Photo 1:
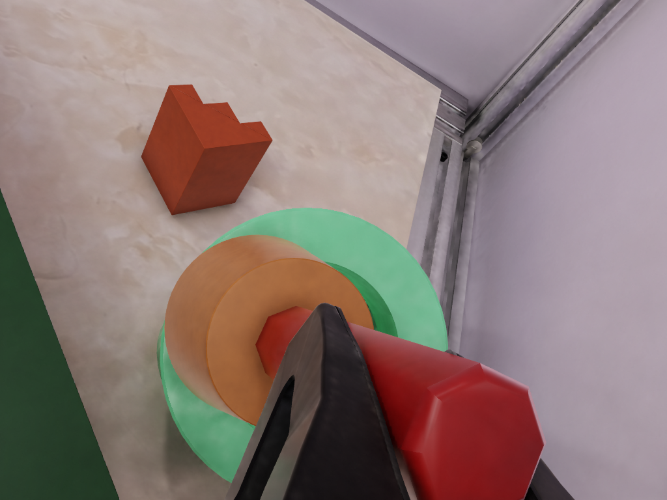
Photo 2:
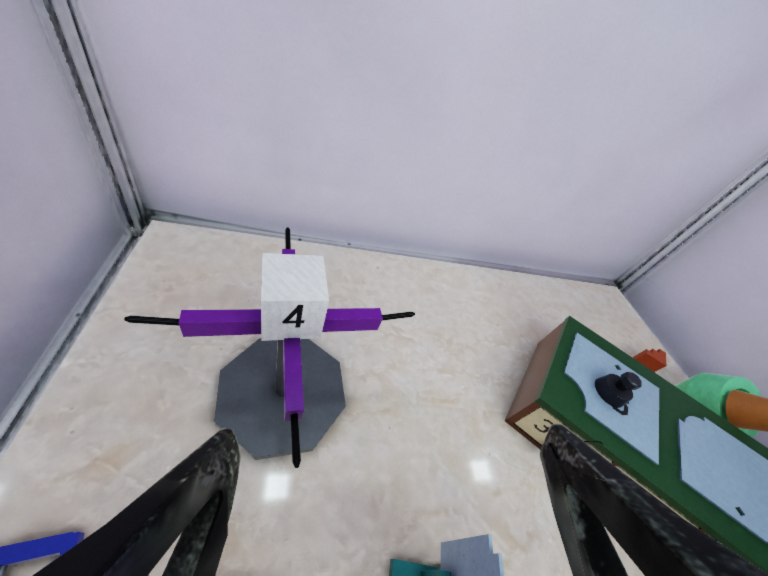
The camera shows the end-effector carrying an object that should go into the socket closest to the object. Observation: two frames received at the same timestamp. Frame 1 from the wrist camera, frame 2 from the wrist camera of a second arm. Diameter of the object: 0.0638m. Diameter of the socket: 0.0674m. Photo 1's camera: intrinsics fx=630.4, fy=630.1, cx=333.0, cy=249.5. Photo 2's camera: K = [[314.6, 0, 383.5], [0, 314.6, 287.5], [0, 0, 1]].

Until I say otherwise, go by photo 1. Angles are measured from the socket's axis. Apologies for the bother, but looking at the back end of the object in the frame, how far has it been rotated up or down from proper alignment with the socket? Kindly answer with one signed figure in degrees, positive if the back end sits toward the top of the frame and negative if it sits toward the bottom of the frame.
-4°
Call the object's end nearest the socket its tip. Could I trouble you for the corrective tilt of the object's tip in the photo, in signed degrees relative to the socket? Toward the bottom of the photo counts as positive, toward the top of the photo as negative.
+4°
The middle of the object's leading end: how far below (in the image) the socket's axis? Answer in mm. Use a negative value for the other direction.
-10.2
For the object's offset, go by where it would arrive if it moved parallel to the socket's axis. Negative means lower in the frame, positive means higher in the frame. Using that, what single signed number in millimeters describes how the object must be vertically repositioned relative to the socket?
-10.2 mm
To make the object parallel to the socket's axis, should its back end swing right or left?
Left
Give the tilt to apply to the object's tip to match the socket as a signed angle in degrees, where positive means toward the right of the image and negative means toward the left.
+7°
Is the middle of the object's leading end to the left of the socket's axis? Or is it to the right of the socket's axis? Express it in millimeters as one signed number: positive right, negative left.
-19.8
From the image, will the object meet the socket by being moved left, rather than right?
No
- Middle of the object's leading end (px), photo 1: [257, 324]
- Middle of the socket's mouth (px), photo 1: [310, 352]
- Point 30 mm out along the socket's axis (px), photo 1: [325, 359]
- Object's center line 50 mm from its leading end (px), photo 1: [292, 344]
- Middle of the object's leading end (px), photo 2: [736, 408]
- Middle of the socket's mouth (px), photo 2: [742, 408]
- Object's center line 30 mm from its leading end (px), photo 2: [761, 413]
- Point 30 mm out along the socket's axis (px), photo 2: [766, 412]
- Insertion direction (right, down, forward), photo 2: [-0.21, 0.11, 0.97]
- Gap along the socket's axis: 4.6 mm
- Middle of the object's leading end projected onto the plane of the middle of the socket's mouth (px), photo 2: [732, 408]
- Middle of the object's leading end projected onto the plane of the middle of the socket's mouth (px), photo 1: [256, 324]
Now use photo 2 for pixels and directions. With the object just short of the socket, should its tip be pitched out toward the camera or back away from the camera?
Back away from the camera
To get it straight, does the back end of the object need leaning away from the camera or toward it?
Toward the camera
